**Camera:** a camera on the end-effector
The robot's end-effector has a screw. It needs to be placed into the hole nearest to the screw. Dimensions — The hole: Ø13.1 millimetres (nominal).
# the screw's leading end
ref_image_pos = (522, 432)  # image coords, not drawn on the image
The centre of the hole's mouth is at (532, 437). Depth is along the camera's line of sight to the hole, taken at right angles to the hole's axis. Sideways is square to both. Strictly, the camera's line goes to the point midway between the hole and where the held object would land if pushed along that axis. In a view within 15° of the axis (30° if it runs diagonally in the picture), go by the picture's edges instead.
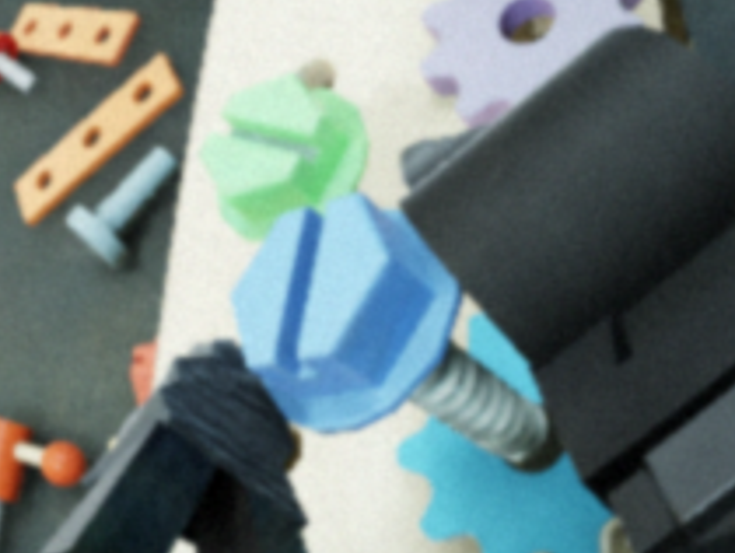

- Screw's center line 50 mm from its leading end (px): (348, 307)
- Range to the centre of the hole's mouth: 16.6 cm
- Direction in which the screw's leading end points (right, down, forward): [0.52, 0.56, 0.65]
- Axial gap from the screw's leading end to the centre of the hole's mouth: 5.7 mm
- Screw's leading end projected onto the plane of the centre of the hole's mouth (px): (531, 437)
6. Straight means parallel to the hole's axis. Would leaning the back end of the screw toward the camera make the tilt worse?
No
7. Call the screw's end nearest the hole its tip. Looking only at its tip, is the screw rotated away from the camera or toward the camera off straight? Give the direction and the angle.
Toward the camera, 15°
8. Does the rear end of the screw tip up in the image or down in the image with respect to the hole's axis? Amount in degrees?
Up, 4°
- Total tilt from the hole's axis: 16°
